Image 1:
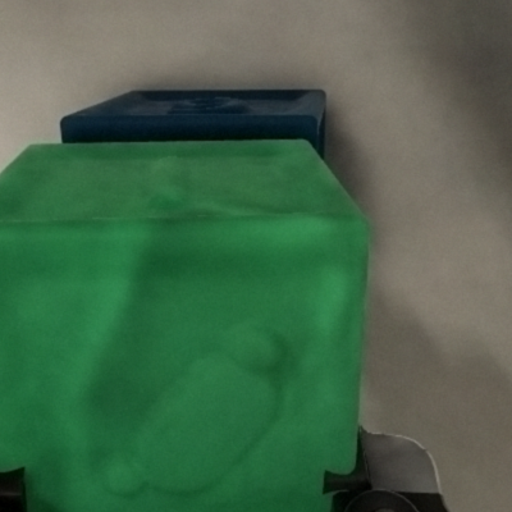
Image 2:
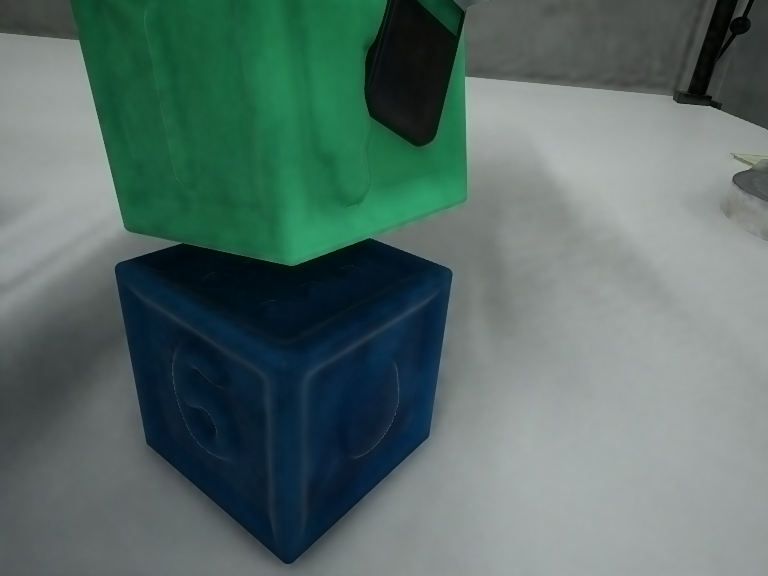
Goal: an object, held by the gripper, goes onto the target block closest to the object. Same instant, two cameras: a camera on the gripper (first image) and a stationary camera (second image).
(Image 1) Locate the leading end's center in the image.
(177, 269)
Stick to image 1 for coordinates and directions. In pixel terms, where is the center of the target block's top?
(190, 242)
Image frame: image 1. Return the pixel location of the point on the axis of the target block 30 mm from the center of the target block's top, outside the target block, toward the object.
(156, 294)
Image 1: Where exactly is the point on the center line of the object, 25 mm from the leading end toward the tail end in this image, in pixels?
(173, 322)
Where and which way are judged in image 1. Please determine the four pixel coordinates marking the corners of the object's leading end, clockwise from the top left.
(25, 142), (310, 137), (304, 377), (58, 387)
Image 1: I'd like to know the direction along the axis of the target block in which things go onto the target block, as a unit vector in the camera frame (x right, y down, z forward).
[0.12, -0.37, 0.92]
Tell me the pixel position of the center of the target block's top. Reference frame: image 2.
(290, 265)
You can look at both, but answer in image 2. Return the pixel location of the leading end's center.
(300, 217)
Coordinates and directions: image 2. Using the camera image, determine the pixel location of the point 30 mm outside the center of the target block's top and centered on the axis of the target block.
(290, 131)
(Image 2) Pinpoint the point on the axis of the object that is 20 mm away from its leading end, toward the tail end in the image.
(288, 123)
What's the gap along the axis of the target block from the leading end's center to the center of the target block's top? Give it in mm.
11.0 mm
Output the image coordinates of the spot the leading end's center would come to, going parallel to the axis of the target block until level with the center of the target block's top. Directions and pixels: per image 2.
(300, 262)
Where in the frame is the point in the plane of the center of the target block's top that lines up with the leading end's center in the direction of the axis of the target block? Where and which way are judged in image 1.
(188, 252)
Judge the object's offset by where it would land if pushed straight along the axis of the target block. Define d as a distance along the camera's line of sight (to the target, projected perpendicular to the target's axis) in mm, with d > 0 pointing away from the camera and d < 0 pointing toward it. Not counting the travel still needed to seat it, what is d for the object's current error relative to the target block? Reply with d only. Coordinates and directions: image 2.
1.2
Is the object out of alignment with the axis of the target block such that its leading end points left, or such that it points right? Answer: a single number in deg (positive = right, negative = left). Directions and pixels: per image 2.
7
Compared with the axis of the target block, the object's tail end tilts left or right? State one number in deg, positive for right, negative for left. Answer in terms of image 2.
-7
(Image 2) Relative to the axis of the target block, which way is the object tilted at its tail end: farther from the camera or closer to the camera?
farther
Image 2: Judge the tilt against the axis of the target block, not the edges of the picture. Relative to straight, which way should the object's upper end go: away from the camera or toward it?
Its upper end should go toward the camera.
